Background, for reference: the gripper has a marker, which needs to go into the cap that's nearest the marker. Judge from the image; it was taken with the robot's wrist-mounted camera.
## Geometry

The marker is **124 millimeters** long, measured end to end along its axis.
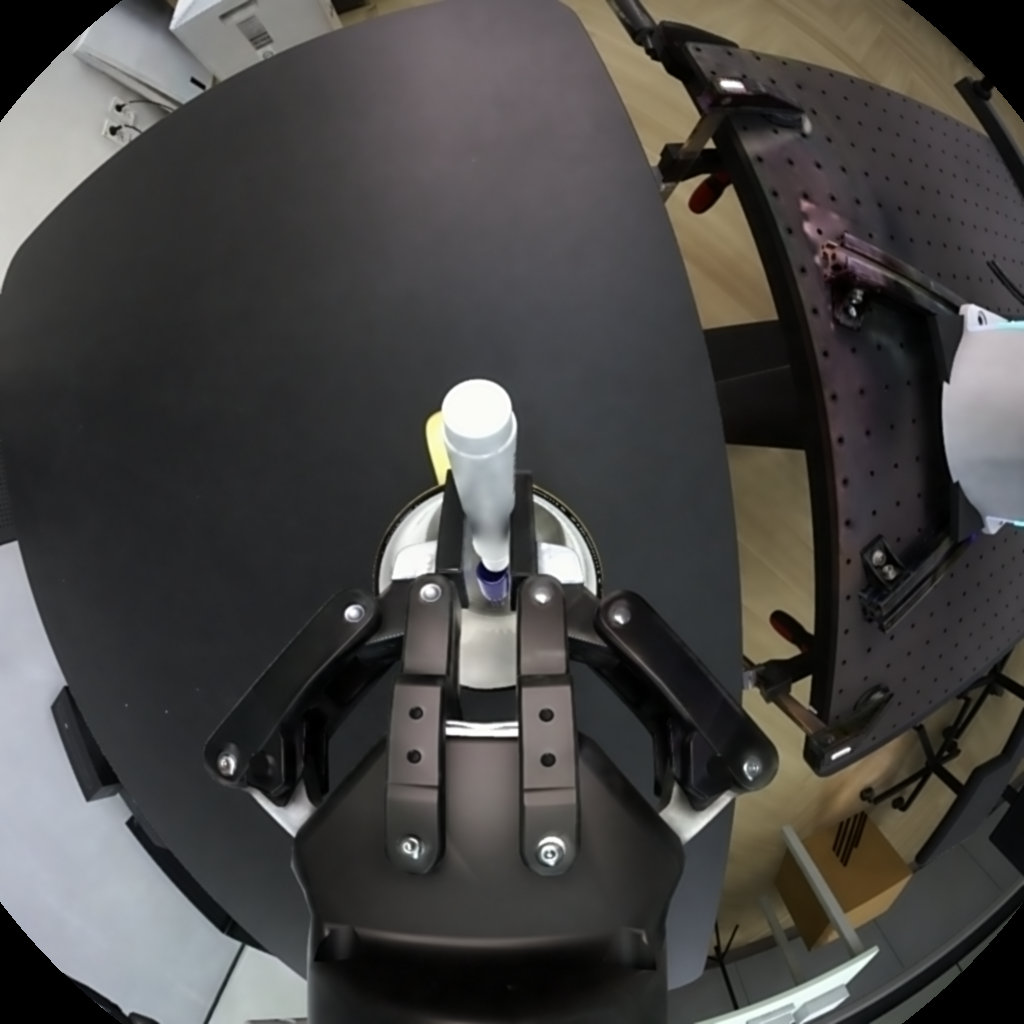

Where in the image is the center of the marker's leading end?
(495, 558)
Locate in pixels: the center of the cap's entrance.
(491, 570)
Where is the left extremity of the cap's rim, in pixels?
(478, 572)
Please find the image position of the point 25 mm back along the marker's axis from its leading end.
(493, 544)
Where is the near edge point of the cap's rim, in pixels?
(493, 582)
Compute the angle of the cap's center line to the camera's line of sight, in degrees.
23
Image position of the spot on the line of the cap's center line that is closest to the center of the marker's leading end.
(487, 546)
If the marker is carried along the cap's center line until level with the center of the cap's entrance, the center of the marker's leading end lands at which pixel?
(499, 581)
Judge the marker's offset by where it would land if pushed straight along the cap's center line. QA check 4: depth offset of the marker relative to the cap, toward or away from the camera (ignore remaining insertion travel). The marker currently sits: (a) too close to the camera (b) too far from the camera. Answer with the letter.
a
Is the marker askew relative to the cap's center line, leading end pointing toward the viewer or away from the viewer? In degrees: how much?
11° away
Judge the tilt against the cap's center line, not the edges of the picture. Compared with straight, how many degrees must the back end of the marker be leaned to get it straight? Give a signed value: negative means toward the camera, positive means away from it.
+11°
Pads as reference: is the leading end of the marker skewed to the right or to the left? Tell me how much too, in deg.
0°
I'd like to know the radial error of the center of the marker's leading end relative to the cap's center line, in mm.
7.0
